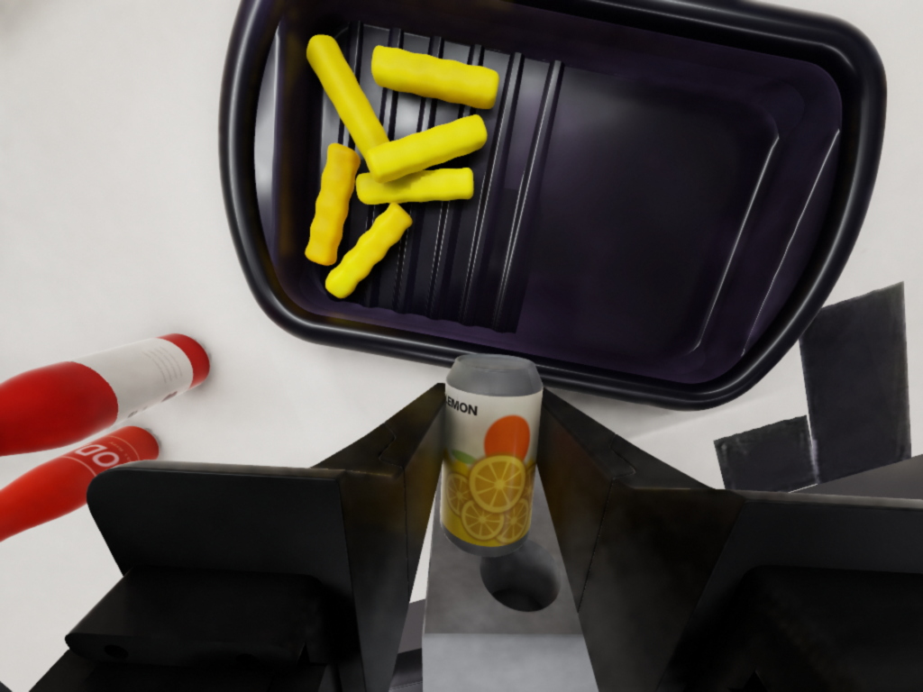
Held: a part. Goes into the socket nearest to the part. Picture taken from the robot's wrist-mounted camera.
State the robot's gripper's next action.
Tilt the part's back end 7 degrees nearer to the camera, pivoting on its leading end. Move the part 12.8 mm to the right and 11.1 mm further from the camera. Then push it straight in.
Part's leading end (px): [484, 523]
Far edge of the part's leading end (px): [488, 497]
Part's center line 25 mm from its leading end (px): [489, 449]
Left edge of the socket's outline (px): [479, 562]
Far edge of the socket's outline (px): [519, 537]
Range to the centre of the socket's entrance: 14.6 cm
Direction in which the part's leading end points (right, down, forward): [-0.05, 0.99, 0.15]
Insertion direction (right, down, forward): [-0.02, 0.96, 0.26]
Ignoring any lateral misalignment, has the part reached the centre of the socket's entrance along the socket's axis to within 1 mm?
No
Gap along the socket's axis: 28.5 mm
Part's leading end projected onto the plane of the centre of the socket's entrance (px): [481, 592]
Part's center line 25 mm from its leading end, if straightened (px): [487, 454]
